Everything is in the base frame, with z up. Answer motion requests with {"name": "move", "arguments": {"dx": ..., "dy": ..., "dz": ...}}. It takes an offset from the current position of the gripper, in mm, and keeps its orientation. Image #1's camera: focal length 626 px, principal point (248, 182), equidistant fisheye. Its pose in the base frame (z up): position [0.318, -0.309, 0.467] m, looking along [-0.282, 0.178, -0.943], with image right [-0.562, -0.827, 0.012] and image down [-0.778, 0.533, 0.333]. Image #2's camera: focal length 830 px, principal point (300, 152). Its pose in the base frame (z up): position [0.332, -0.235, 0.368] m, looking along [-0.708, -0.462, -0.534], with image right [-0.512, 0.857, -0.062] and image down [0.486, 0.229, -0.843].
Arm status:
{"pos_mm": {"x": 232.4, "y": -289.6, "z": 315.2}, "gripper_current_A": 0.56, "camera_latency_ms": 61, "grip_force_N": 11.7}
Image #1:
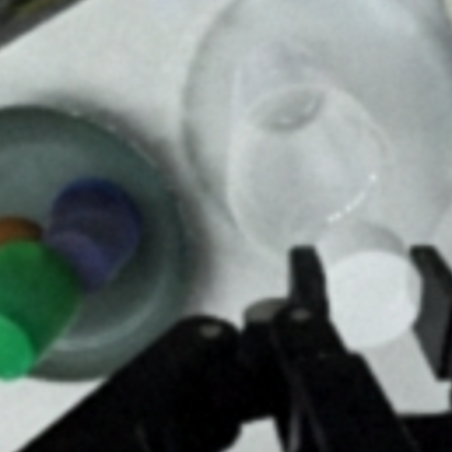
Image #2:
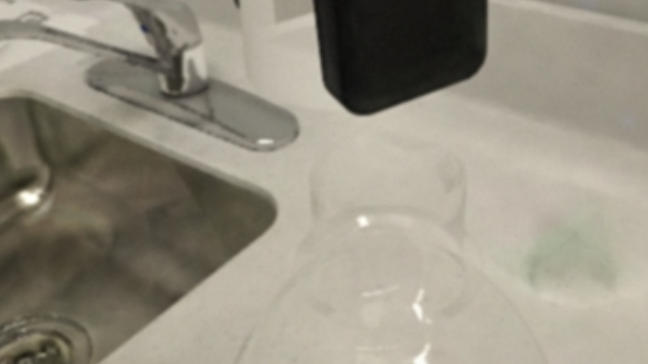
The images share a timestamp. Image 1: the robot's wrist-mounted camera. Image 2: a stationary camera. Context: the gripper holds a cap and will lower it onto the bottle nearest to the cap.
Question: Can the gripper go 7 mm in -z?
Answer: {"name": "move", "arguments": {"dx": 0.0, "dy": 0.0, "dz": -7.0}}

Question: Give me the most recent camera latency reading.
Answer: 61 ms

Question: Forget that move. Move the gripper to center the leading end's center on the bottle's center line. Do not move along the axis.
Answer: {"name": "move", "arguments": {"dx": -3.3, "dy": 5.5, "dz": 0.0}}
